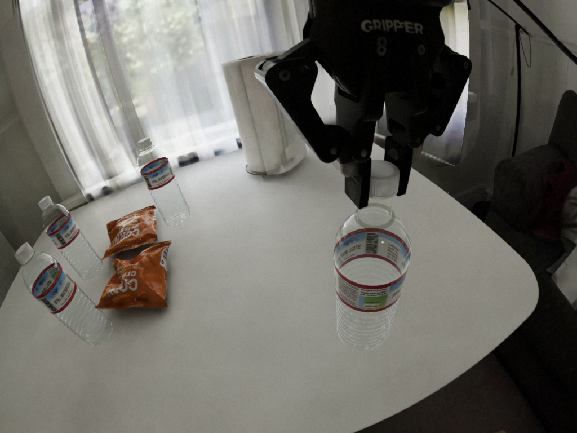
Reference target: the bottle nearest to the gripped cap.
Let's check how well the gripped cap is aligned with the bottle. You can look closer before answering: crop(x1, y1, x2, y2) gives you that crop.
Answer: crop(340, 140, 450, 250)
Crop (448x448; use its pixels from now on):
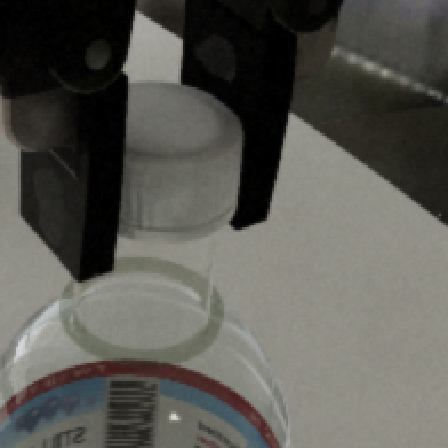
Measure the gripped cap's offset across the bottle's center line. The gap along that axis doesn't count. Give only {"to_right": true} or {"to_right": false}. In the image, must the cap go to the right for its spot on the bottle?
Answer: {"to_right": false}
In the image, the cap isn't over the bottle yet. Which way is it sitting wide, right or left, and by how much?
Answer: Right, 1.5 mm
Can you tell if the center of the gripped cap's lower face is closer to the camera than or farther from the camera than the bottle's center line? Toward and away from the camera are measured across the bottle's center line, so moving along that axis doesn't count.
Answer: Farther
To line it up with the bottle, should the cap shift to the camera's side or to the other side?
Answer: the camera's side
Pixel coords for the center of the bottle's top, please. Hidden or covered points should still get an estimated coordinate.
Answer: (141, 304)
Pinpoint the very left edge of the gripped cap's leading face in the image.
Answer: (73, 187)
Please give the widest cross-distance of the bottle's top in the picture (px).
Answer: 165
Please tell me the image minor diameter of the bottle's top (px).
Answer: 104
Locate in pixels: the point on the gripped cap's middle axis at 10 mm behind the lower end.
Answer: (159, 143)
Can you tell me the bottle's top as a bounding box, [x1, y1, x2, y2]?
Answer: [59, 255, 223, 360]
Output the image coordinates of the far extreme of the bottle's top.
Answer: (144, 255)
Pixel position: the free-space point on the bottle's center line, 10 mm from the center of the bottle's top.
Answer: (144, 258)
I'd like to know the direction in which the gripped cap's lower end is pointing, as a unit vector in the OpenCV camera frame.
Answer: [0.14, 0.76, 0.64]
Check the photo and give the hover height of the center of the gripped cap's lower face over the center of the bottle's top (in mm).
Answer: 18.6
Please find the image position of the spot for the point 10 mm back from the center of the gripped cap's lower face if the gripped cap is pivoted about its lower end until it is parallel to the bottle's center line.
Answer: (157, 142)
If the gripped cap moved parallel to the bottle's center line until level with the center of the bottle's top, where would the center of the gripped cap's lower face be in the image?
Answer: (151, 280)
